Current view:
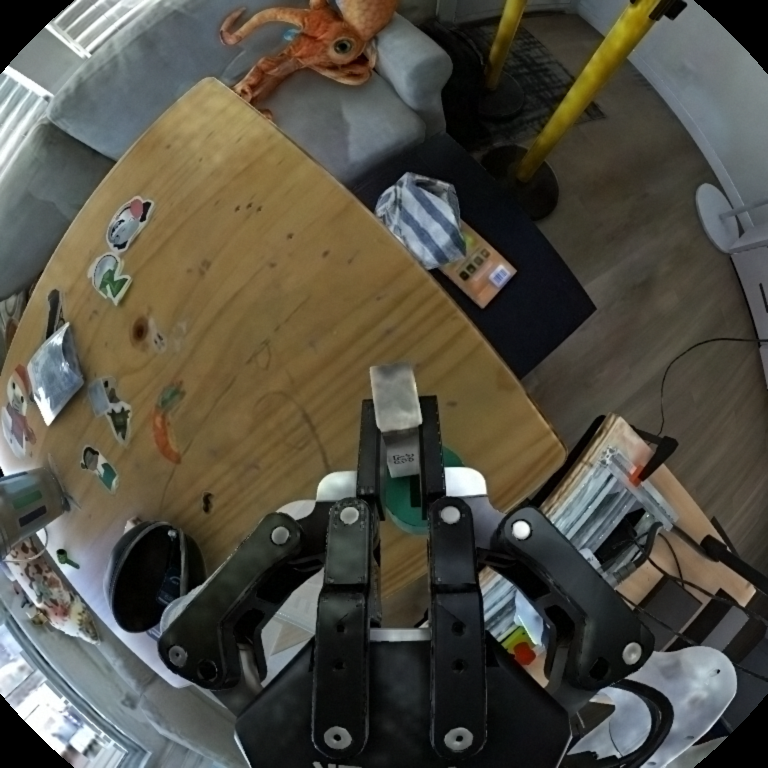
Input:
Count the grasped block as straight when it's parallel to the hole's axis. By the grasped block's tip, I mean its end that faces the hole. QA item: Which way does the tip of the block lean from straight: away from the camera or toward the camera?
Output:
The tip leans 3° away from the camera.
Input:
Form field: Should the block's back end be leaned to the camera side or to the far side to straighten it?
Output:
The back end should be leaned 3° to the far side.
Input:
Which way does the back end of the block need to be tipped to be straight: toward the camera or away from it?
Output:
The back end needs to be tipped away from the camera.
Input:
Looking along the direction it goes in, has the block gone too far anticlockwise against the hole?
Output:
Yes
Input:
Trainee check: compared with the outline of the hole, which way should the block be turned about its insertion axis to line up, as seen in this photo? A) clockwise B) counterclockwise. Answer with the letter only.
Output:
A
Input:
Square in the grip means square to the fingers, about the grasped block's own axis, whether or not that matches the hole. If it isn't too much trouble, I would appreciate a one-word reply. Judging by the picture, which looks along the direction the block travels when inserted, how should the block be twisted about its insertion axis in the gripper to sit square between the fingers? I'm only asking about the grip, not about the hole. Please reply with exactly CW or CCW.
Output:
CW
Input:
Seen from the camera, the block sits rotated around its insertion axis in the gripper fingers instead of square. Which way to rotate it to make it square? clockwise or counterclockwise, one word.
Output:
clockwise
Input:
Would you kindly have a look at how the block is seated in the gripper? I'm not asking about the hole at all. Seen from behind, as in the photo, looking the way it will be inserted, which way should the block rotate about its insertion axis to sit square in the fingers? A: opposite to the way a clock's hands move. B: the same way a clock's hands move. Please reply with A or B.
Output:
B
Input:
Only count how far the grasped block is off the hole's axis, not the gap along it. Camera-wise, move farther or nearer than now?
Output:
Nearer
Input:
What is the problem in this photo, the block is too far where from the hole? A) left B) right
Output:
A
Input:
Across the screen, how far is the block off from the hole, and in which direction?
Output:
12.3 mm to the left
